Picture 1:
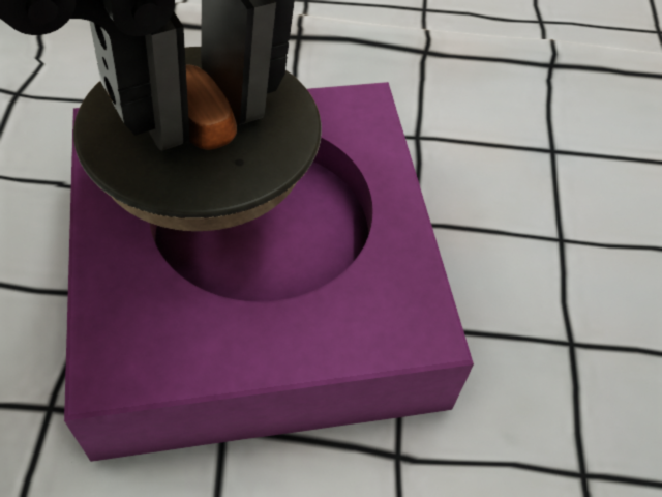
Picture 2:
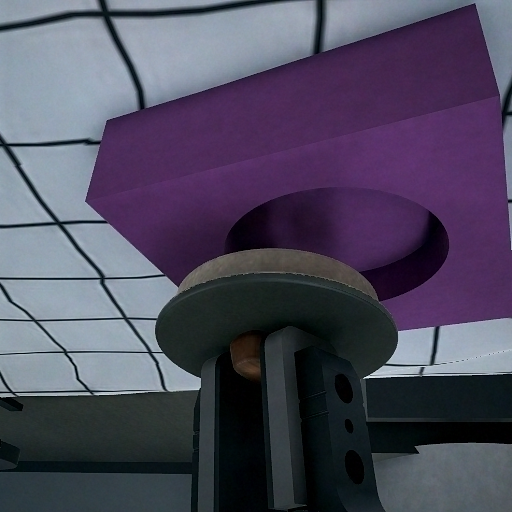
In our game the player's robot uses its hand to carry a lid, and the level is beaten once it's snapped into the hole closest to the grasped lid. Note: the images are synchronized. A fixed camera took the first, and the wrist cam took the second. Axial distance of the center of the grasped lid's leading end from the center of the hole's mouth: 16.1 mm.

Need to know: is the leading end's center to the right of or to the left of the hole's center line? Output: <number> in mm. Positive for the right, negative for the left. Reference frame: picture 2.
-16

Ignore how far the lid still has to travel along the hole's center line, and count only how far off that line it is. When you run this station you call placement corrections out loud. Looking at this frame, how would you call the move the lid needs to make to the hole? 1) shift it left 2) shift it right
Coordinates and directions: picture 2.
2

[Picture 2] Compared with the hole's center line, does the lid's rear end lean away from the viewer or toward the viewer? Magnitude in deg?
toward, 4°

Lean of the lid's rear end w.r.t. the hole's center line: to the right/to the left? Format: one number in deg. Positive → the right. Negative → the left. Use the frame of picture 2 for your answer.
0

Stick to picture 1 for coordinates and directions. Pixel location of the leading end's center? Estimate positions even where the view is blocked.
(202, 154)

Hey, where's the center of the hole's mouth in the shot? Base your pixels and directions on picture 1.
(262, 205)

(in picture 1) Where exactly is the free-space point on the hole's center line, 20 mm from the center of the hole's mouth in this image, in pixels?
(260, 157)

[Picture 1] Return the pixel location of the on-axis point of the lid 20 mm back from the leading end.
(197, 94)

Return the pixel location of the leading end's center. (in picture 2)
(276, 306)

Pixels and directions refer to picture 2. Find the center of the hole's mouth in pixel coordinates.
(333, 257)

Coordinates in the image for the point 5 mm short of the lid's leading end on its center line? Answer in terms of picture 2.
(275, 323)

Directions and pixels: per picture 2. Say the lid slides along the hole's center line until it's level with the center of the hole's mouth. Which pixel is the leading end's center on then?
(277, 255)

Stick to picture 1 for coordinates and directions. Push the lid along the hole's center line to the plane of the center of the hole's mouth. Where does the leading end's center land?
(207, 193)
